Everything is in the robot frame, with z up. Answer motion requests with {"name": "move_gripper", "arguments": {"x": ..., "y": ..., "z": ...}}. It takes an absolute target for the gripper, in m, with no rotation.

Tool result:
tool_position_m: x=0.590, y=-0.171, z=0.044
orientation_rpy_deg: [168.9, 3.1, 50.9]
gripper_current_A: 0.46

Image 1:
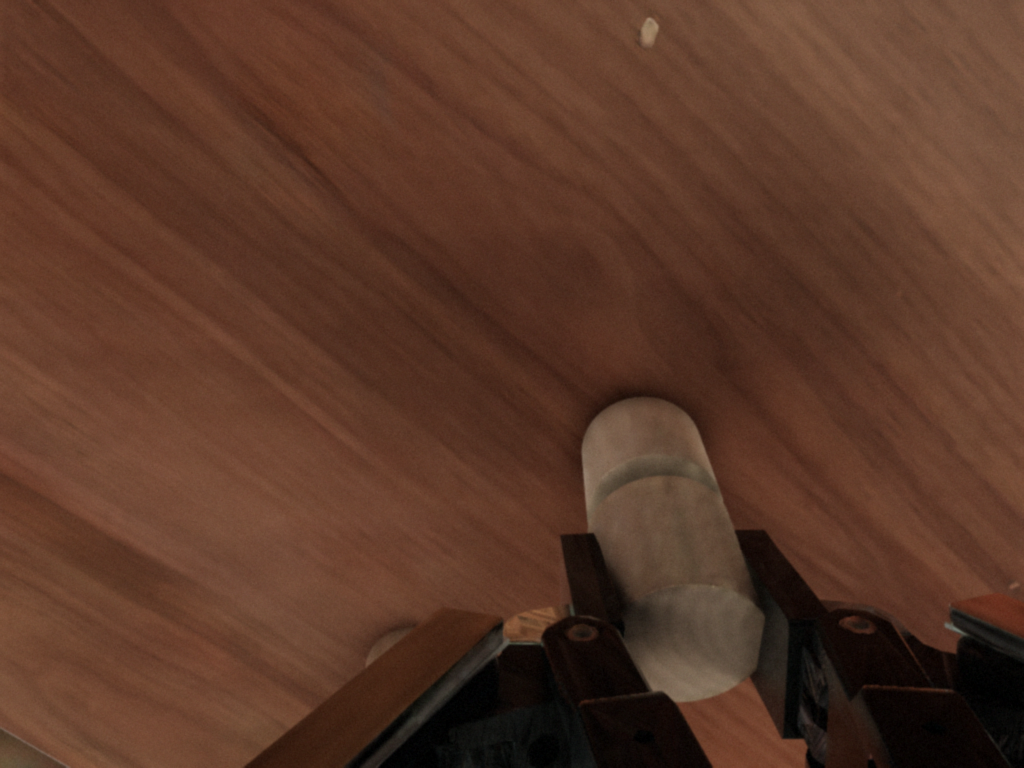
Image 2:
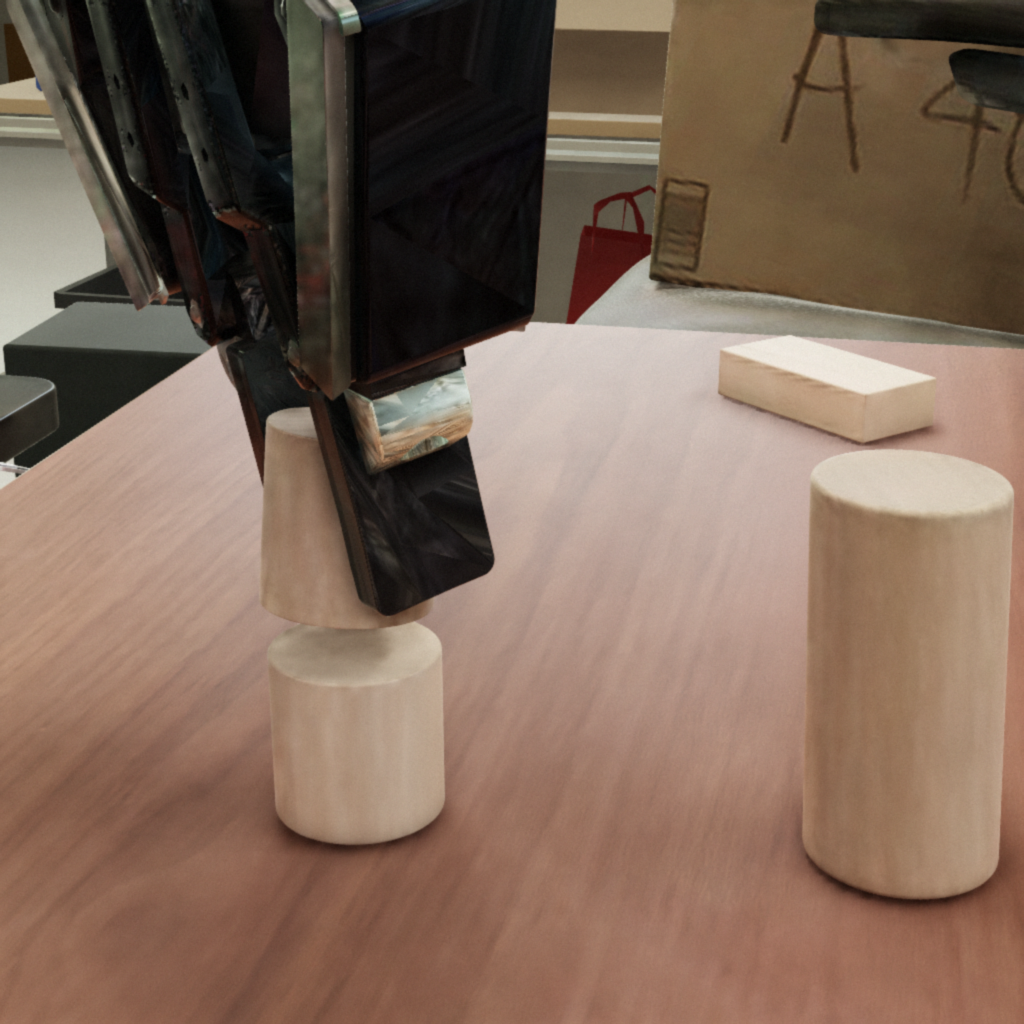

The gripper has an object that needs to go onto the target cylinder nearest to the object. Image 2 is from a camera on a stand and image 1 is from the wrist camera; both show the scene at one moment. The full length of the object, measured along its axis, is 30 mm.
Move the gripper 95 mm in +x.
{"name": "move_gripper", "arguments": {"x": 0.685, "y": -0.171, "z": 0.044}}
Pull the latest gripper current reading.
0.46 A
